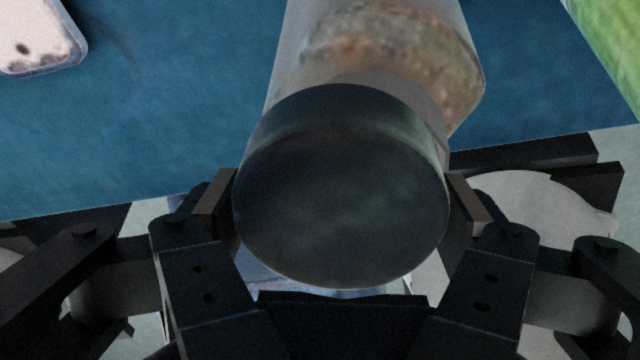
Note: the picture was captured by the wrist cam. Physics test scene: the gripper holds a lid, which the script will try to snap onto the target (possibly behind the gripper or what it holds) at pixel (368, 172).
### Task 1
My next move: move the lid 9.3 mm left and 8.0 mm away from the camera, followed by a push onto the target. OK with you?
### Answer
No. That move goes the wrong way. Swing the lid's back end 9° away from the camera, pivoting on its leading end. Shift the lid 9.3 mm right and 8.0 mm away from the camera. Then slide it straight on.
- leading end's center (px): (340, 170)
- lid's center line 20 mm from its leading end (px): (339, 210)
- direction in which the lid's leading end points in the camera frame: [0.04, -0.60, 0.80]
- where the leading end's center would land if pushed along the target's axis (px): (340, 155)
